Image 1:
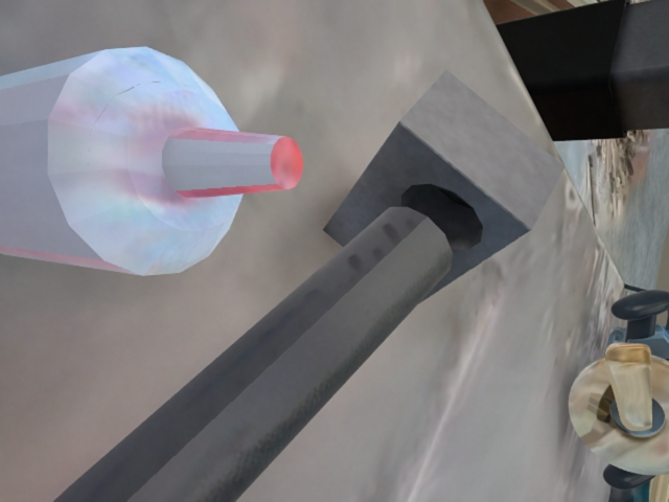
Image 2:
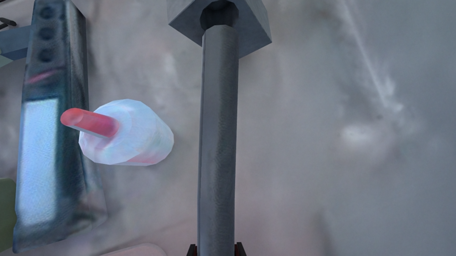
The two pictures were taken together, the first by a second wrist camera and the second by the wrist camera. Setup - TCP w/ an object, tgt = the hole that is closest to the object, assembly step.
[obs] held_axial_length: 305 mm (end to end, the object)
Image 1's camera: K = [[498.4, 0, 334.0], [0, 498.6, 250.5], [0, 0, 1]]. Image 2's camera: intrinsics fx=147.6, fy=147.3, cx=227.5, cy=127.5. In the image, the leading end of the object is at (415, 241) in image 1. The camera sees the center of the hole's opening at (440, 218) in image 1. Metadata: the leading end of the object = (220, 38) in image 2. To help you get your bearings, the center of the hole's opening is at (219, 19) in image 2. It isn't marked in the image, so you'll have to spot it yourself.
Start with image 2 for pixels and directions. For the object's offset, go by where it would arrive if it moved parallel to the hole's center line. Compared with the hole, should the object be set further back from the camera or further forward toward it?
Further forward
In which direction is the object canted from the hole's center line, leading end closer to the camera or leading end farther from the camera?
closer
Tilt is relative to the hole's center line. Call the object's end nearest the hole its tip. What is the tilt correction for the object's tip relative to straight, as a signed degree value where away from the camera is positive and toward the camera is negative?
+3°
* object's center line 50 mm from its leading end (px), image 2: (219, 88)
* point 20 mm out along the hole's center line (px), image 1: (420, 247)
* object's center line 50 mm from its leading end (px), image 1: (344, 311)
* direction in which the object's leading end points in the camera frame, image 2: [0.02, -1.00, 0.07]
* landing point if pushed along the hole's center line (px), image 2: (219, 23)
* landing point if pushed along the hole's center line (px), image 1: (432, 217)
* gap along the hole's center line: 17 mm
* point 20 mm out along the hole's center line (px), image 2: (221, 38)
